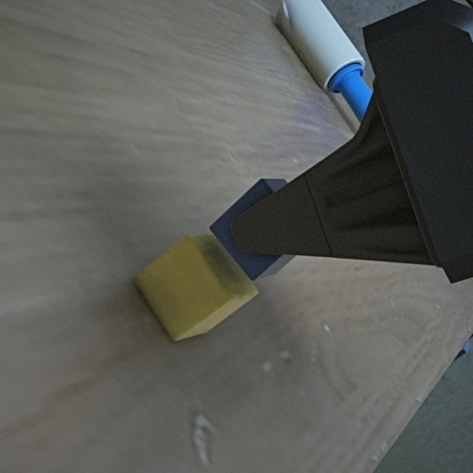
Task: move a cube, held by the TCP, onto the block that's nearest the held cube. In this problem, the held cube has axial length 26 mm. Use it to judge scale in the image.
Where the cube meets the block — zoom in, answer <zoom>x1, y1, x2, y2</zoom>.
<zoom>140, 180, 290, 330</zoom>
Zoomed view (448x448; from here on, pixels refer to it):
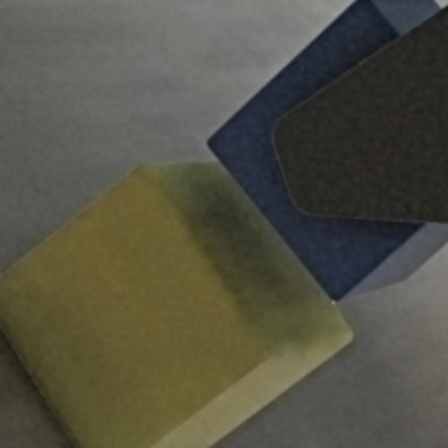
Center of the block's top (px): (254, 250)
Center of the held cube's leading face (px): (305, 215)
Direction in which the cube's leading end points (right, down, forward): [-0.70, 0.65, 0.30]
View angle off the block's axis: 69°
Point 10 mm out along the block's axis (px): (317, 201)
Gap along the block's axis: 8 mm
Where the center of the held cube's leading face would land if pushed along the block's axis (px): (257, 252)
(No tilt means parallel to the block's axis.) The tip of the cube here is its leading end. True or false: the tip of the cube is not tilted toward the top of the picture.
True
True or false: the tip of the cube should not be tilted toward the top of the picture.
False
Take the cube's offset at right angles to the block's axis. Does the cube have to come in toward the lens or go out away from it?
in
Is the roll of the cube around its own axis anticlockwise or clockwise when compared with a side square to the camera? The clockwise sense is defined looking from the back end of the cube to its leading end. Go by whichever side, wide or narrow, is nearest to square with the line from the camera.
Clockwise
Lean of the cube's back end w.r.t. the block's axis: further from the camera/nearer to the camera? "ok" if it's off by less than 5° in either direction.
ok
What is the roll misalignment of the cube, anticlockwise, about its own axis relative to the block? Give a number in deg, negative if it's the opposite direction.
3
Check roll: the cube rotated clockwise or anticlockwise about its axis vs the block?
Anticlockwise
